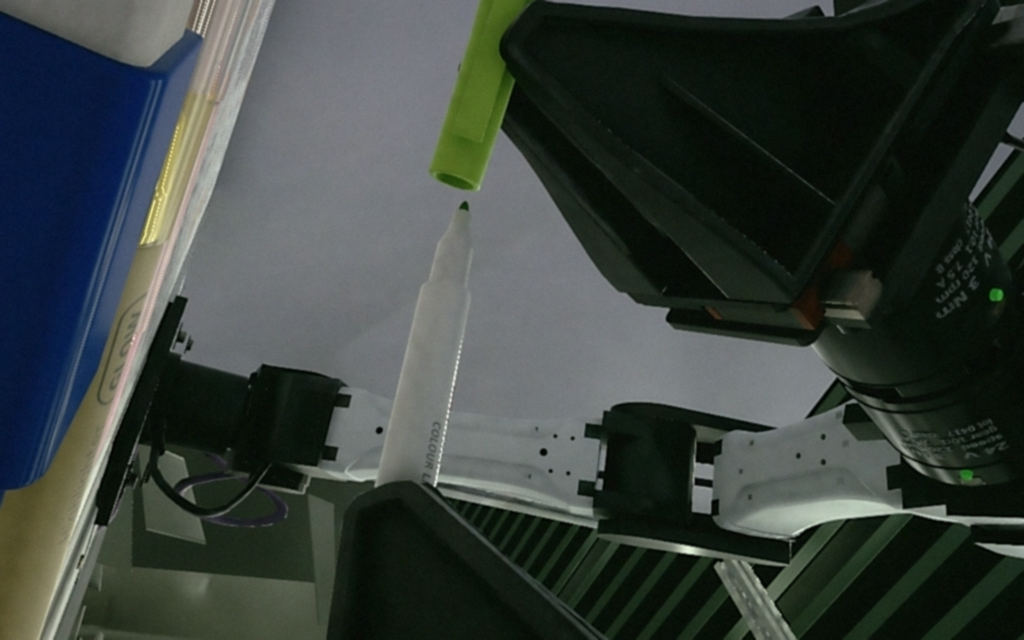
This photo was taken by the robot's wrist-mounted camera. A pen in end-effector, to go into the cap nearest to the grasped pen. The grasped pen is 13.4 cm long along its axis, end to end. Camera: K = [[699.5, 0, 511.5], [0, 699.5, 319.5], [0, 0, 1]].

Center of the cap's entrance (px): (454, 180)
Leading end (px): (465, 201)
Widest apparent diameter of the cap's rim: 41 px
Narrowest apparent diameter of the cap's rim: 9 px
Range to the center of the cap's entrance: 14.8 cm
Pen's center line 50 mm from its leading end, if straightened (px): (394, 423)
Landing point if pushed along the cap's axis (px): (468, 193)

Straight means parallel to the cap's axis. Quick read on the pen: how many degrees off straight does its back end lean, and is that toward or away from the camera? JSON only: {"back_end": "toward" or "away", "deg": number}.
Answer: {"back_end": "toward", "deg": 26}

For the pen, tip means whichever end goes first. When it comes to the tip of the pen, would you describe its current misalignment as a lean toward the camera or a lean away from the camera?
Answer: Away

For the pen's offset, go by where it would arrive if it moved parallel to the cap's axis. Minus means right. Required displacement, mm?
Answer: 3.6 mm

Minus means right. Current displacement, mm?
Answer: -3.6 mm

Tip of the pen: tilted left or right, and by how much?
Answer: Left by 4°

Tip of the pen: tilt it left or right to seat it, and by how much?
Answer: Right by 4°

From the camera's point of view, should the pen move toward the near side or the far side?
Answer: Toward the near side.

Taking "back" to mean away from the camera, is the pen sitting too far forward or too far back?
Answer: too far back
